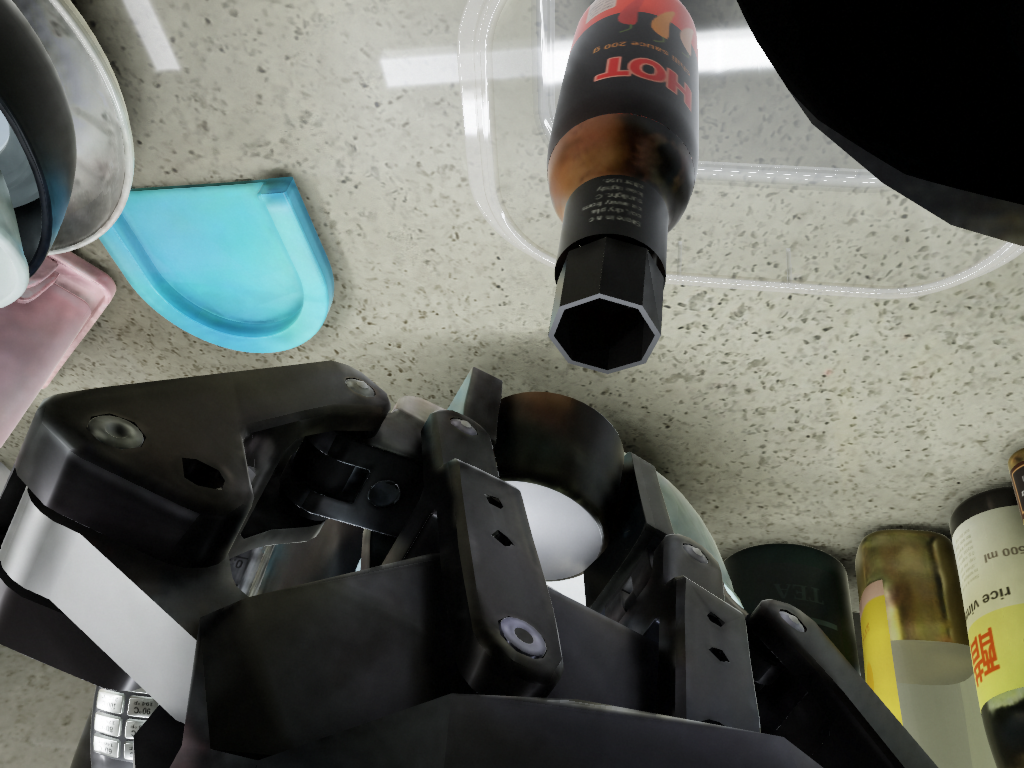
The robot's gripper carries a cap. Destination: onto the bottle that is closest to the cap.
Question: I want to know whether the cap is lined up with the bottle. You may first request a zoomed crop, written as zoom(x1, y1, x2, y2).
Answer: zoom(370, 230, 800, 660)
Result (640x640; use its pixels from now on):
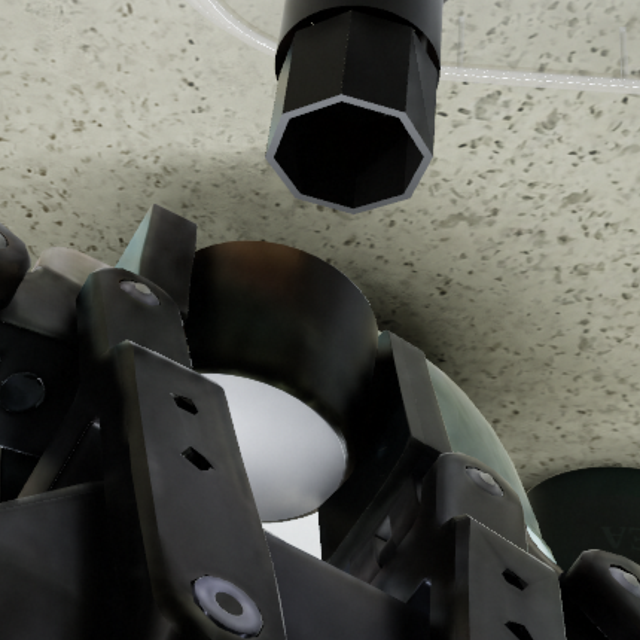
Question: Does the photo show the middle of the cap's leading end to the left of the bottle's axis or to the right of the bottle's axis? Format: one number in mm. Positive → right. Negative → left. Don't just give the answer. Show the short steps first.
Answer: Leading end at (266, 323), bottle at (347, 157)
Gap along the axis ≈ 37.3 mm
Pushed straight on, it lands at (293, 149)
Its miss has a component of 54.4 px left
Scale that way ≈ 5.91 px/mm
Offset = 54.4 / 5.91 = 9.2 mm
=> -9.2
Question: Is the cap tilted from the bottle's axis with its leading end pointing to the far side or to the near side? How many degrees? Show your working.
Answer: Leading end at (266, 323)
20 mm back along its center line: (238, 424)
If it were straight, that would be at (249, 437)
The difference has a component of 9.6 px to the near side
At about 3.85 px/mm, that's 9.6 / 3.85 = 2.5 mm
Its tail end leans asin(2.5 / 20) = 7° that way, so its leading end points to the far side
=> 7 deg to the far side
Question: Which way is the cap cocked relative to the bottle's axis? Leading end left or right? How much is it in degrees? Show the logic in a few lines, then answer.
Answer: Leading end at (266, 323)
20 mm back along its center line: (238, 424)
If it were straight, that would be at (249, 437)
The difference has a component of 12.3 px left
At about 7.19 px/mm, that's 12.3 / 7.19 = 1.7 mm
Its tail end leans asin(1.7 / 20) = 5° that way, so its leading end points right
=> 5 deg right
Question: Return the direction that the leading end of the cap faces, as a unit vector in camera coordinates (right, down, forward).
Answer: [0.23, -0.64, 0.73]
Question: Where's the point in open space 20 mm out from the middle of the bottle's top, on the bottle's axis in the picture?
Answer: (337, 246)
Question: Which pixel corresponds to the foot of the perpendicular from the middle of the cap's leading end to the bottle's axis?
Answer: (327, 333)
